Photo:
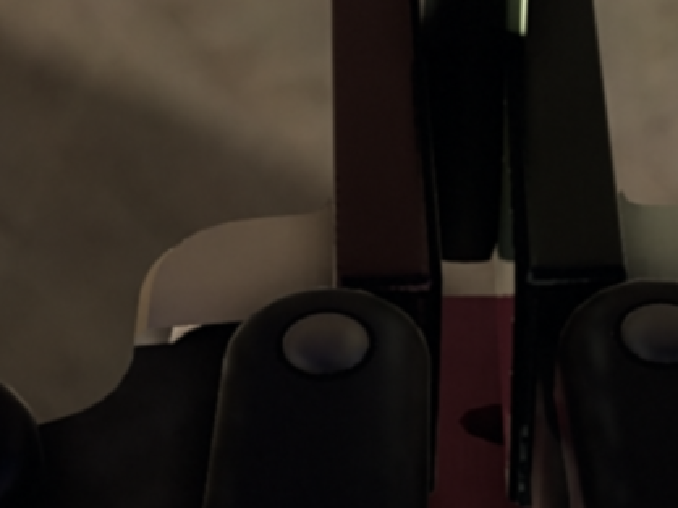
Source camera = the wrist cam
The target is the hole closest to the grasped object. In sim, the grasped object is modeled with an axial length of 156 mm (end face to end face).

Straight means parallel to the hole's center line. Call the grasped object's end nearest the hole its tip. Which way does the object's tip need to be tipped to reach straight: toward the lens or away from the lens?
Toward the lens, by 6°.
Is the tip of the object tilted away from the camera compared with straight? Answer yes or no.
yes
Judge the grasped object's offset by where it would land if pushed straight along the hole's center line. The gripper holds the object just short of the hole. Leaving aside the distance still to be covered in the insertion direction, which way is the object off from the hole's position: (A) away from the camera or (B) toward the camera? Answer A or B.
B
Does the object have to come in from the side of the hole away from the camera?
No
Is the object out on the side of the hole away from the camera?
No
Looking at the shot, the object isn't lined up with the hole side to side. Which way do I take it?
Right
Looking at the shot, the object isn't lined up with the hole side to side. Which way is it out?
Left
